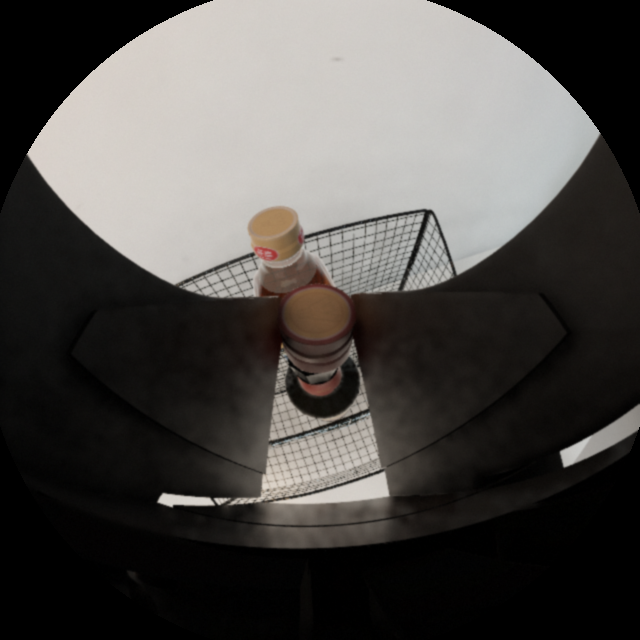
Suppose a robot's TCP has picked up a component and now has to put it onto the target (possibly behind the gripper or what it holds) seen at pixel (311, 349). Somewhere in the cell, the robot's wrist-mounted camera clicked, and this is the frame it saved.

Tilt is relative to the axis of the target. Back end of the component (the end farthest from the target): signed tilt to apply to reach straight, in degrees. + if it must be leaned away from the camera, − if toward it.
-11°

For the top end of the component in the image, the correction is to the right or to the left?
left

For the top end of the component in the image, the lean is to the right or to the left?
right
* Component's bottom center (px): (317, 344)
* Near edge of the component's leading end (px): (327, 373)
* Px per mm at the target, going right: 2.0
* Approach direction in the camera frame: [0.08, 0.44, 0.89]
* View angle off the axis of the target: 20°
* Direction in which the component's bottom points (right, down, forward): [0.02, 0.62, 0.78]
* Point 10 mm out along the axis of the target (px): (309, 342)
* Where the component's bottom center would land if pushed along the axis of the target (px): (318, 348)
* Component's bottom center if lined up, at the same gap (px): (310, 346)
